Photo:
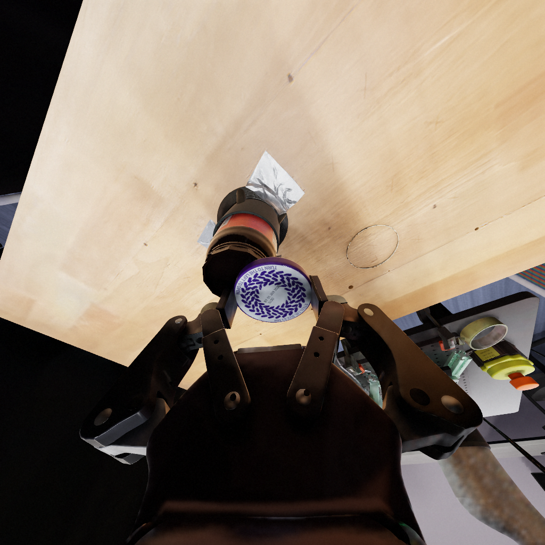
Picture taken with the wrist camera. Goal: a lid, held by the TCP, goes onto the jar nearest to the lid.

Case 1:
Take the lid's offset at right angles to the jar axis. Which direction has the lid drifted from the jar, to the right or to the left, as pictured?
It has drifted to the right.
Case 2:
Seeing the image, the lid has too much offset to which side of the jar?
The right
